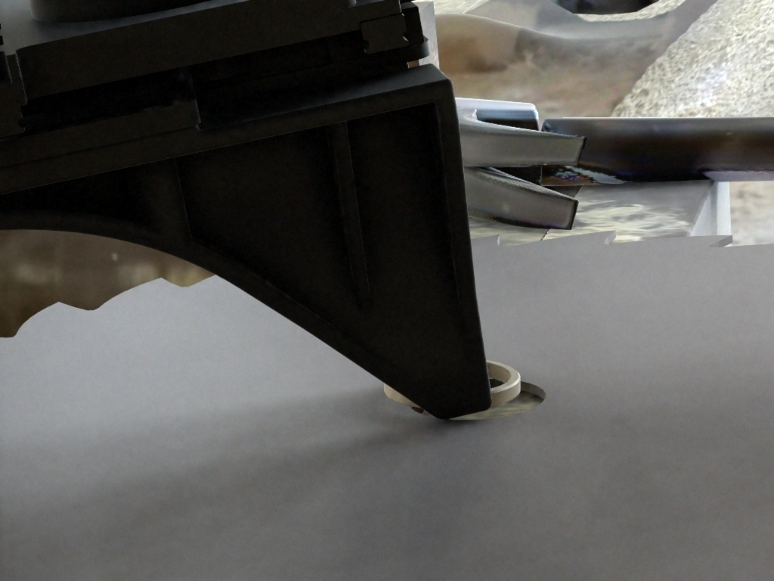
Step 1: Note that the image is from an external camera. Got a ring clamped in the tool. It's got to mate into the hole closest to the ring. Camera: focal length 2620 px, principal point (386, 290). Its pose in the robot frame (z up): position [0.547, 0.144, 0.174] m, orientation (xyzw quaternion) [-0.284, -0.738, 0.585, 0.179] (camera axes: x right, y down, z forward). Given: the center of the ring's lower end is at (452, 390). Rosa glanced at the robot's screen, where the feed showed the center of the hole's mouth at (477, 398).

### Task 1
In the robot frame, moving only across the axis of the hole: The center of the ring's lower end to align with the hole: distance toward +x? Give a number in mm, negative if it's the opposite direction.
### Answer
-2.7

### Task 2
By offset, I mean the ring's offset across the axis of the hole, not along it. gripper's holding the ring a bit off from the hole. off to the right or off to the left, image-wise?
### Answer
to the left

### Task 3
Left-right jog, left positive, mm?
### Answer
-5.5 mm

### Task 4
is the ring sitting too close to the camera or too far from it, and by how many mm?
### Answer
too far from the camera, 2.4 mm

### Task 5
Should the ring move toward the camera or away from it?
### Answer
toward

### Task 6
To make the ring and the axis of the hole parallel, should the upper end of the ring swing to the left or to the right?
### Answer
Left

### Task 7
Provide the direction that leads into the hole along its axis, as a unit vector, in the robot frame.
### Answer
[0.00, 0.00, -1.00]

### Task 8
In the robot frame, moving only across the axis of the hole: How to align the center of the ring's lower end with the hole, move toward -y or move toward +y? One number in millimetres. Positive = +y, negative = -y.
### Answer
+5.3

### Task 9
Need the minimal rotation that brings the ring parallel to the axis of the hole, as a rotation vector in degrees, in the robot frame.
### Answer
[2, 2, 0]

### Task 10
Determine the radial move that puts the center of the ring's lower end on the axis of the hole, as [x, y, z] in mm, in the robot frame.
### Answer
[-2.7, 5.3, 0.0]

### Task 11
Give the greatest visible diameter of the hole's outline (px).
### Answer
137

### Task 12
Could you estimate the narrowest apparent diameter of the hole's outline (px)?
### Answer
40

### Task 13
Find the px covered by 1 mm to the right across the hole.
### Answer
4.5

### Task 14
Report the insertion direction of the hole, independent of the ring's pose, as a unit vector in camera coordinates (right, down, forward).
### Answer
[0.07, 0.97, 0.25]

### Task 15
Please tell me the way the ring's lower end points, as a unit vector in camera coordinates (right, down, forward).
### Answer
[0.01, 0.97, 0.25]

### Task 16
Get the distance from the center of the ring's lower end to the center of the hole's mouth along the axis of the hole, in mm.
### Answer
1.6

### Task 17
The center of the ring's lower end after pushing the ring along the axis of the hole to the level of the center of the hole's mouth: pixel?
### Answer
(452, 397)

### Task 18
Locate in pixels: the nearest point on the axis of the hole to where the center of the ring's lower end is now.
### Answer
(477, 391)
